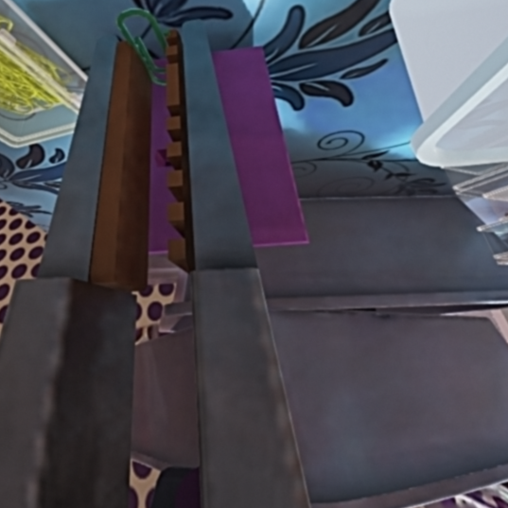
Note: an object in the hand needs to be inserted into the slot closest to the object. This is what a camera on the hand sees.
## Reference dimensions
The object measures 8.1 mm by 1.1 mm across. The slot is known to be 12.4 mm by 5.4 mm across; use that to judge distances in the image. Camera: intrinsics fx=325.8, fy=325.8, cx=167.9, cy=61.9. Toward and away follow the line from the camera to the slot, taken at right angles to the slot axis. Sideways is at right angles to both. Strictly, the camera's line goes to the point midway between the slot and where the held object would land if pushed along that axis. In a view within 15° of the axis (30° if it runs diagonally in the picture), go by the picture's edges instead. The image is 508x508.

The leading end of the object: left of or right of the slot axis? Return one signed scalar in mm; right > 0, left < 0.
7.5
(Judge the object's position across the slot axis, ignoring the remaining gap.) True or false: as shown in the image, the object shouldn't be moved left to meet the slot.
False
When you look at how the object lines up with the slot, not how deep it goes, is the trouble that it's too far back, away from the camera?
Yes
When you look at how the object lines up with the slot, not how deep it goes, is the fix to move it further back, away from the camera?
No
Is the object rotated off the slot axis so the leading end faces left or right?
right
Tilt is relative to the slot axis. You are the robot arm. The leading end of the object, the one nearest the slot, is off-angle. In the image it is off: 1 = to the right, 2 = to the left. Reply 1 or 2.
1
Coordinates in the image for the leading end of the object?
(171, 83)
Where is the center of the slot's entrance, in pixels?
(174, 156)
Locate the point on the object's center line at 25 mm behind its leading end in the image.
(141, 24)
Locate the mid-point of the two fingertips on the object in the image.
(159, 57)
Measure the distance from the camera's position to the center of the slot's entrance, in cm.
10.5 cm
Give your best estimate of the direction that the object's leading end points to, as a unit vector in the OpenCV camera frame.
[0.21, 0.46, 0.86]
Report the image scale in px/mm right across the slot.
3.2
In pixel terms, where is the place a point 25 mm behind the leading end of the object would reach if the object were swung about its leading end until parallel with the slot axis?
(150, 21)
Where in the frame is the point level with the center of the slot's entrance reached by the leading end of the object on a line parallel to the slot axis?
(186, 125)
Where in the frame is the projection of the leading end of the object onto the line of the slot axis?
(154, 123)
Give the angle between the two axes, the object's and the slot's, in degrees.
3°
